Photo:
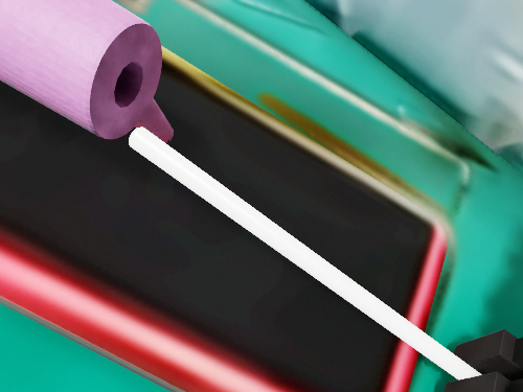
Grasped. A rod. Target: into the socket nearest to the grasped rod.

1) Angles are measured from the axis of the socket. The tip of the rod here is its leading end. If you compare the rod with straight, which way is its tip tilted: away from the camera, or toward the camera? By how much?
Toward the camera, 7 degrees
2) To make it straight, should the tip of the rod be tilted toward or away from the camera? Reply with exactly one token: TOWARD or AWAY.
AWAY
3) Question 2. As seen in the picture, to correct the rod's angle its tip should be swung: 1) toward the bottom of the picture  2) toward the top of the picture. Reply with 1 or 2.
1
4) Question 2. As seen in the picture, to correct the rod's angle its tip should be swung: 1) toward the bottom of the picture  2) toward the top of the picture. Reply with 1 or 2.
1
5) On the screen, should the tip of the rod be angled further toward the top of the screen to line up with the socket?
No
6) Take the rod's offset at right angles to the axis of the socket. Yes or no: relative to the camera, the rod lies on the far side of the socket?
Yes
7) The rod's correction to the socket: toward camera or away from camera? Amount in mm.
Toward camera, 2.8 mm.
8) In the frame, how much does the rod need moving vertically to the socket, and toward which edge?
7.7 mm, toward the top edge
